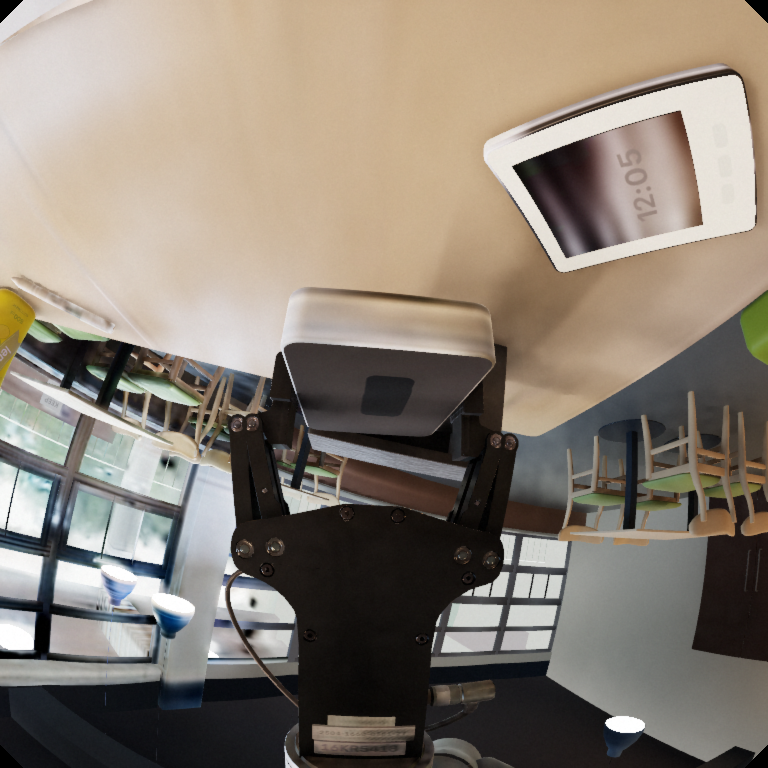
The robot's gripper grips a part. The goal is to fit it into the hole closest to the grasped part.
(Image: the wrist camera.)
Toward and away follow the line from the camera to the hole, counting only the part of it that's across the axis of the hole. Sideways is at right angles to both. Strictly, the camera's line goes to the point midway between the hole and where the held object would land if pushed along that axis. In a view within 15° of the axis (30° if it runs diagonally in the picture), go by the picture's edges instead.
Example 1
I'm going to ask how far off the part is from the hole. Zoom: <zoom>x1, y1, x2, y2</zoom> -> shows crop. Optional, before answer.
<zoom>170, 190, 560, 580</zoom>
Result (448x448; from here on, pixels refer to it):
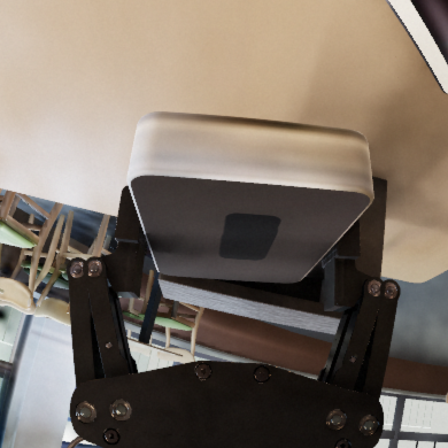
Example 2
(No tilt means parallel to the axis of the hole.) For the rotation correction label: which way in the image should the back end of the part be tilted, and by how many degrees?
Right, 2°
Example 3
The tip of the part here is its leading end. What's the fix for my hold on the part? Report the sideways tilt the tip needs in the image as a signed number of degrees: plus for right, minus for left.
-2°
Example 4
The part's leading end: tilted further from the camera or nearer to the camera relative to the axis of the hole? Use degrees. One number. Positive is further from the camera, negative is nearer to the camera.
0
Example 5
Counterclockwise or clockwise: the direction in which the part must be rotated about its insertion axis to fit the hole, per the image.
clockwise
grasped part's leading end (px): [230, 260]
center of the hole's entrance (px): [274, 269]
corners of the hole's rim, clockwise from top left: [209, 231], [344, 263], [338, 306], [198, 275]
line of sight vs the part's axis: 17°
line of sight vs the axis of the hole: 18°
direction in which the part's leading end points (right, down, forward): [-0.11, 0.37, 0.92]
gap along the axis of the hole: 2.7 mm
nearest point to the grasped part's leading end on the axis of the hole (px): [275, 268]
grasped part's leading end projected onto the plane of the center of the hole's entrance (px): [229, 262]
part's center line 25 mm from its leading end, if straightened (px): [236, 242]
